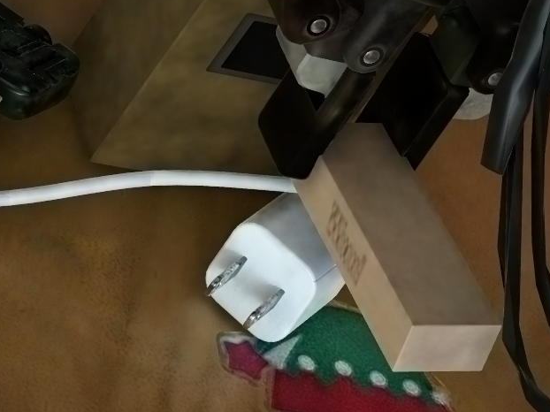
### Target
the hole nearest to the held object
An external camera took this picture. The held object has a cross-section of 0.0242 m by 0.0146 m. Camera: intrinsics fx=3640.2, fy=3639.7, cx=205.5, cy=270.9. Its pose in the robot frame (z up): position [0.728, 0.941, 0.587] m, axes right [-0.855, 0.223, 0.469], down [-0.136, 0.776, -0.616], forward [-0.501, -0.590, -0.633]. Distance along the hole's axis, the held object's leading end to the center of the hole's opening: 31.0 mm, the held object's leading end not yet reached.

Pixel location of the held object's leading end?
[335, 144]
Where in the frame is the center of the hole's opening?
[283, 53]
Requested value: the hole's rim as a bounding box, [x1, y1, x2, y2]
[220, 20, 346, 85]
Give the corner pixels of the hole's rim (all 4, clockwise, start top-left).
[254, 20], [346, 39], [311, 85], [220, 67]
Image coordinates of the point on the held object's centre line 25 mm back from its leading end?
[371, 210]
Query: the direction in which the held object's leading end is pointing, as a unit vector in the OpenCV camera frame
[-0.33, -0.66, 0.68]
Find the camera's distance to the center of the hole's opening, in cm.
91.8 cm
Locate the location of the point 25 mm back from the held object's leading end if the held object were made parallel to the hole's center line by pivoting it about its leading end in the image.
[360, 222]
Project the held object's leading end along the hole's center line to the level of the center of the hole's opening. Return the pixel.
[305, 51]
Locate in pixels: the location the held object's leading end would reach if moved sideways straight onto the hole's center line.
[313, 146]
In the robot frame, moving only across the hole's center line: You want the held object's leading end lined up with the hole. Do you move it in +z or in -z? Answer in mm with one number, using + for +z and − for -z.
-2.0
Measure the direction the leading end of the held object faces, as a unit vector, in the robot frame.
[0.03, -0.98, -0.17]
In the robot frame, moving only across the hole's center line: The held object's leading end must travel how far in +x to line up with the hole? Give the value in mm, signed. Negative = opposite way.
+5.3
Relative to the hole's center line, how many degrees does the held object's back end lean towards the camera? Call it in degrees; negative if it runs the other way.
+6
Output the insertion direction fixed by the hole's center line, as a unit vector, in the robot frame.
[0.00, -1.00, 0.00]
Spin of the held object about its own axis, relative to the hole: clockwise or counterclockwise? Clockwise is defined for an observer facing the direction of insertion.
counterclockwise
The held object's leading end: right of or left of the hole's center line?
right
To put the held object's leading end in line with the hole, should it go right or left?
left
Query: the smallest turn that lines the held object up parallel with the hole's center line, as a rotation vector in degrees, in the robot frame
[-10, 0, -2]
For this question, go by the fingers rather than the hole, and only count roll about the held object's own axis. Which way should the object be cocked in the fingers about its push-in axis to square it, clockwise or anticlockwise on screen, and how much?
clockwise, 9°
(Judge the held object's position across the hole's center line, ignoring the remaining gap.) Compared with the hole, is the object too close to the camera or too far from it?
Too far
